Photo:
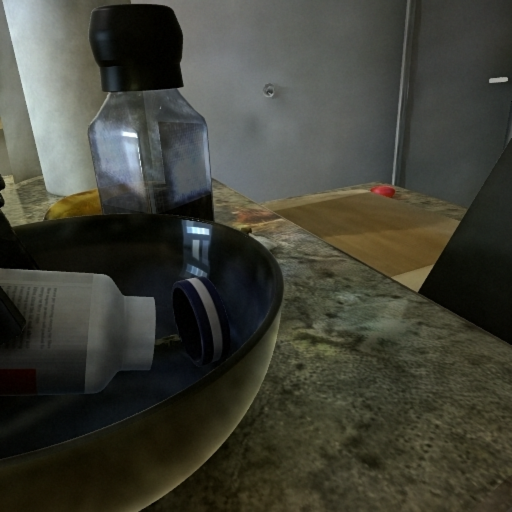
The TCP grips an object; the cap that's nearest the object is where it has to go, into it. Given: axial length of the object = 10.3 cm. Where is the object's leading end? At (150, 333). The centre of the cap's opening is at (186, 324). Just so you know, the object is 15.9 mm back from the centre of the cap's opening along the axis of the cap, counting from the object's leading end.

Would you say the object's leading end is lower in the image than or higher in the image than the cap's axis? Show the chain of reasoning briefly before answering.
Leading end at (150, 333), cap at (186, 324)
Gap along the axis ≈ 15.9 mm
Pushed straight in, it lands at (184, 322)
Its miss has a component of 2.3 px up in the image
Scale that way ≈ 2.21 px/mm
Offset = 2.3 / 2.21 = 1.0 mm
So: Higher
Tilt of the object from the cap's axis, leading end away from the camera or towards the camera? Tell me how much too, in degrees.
Towards, 4°
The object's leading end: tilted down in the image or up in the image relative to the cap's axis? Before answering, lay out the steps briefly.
Leading end at (150, 333)
30 mm back along its center line: (77, 332)
If it were straight, that would be at (79, 355)
The difference has a component of 22.7 px up in the image
At about 2.42 px/mm, that's 22.7 / 2.42 = 9.4 mm
Its rear end leans asin(9.4 / 30) = 18° that way, so its leading end points down in the image
So: Down
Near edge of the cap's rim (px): (197, 321)
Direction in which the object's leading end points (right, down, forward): [0.94, 0.07, 0.32]
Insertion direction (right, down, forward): [0.87, -0.23, 0.43]
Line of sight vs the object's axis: 84°
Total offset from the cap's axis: 1.9 mm
